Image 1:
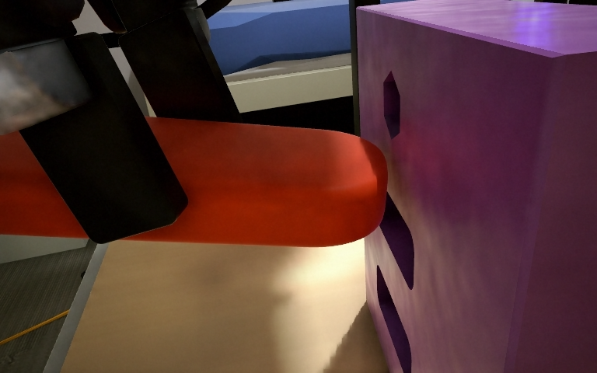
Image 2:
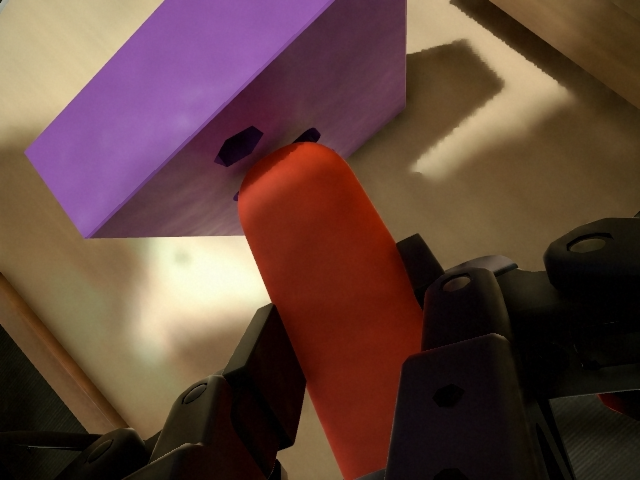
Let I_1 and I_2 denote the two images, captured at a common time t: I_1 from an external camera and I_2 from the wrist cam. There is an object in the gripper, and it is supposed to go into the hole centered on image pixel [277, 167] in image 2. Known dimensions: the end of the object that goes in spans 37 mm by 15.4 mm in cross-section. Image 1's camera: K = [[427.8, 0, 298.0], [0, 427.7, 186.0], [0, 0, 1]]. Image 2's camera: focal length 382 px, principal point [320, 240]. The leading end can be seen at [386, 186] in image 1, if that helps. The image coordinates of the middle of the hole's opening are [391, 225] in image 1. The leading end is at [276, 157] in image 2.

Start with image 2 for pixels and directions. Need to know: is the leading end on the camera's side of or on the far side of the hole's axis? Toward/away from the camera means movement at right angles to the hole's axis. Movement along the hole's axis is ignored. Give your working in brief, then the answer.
Image 2: leading end at [276, 157], hole at [277, 167]
Image 1: leading end at [386, 186], hole at [391, 225]
Let g be the gap along the axis, d the offset away from image 2's camera, and s the offset to the right in image 2
s ≈ 1.8 mm
In image 2 it looks -2.5 mm out along the axis: 0.94 g + 0.33 d = -2.5
In image 1 it looks -9.7 mm across the axis (down is positive): 0.76 d + 0.65 s = -9.7
Solving: g = 2.4 mm, d = -14.3 mm
Answer: Camera's side

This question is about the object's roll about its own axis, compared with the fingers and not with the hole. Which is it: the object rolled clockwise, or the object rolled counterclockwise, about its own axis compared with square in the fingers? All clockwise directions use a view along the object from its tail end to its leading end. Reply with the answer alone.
Clockwise

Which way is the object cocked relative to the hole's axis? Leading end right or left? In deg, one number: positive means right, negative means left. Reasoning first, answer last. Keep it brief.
Leading end at [276, 157]
50 mm back along its center line: [347, 299]
If it were straight, that would be at [375, 281]
The difference has a component of 33.1 px left
At about 3.33 px/mm, that's 33.1 / 3.33 = 9.9 mm
Its tail end leans asin(9.9 / 50) = 11° that way, so its leading end points right
Answer: +11

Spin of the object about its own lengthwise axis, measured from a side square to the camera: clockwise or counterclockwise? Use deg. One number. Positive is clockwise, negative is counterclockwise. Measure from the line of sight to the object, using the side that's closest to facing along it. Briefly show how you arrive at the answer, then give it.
Across its leading end, its midline runs from [251, 172] to [302, 142]
Square to the camera, that would run from [249, 170] to [303, 144]
So it's rolled about 8° counterclockwise
Answer: -8

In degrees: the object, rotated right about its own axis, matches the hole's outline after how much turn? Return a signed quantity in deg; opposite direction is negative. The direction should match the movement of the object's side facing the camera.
-4

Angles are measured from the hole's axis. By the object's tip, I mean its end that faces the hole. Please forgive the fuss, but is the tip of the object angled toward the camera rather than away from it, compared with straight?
No

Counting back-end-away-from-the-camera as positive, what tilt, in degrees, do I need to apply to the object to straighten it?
4 degrees

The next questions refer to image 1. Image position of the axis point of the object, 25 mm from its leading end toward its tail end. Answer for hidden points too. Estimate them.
[285, 180]

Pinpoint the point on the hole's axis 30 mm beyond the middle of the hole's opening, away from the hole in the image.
[279, 239]

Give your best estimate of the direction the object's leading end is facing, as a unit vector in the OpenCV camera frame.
[0.99, 0.06, -0.10]

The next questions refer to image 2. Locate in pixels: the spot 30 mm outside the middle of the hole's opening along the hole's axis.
[329, 232]

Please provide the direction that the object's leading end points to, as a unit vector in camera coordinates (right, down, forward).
[-0.44, -0.88, 0.18]

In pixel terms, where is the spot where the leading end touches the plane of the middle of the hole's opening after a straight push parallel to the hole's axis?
[272, 152]

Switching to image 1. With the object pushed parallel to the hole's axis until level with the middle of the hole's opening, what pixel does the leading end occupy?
[395, 185]

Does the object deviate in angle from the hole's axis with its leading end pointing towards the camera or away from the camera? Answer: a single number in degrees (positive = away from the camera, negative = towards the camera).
-6

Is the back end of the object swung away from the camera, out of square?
Yes
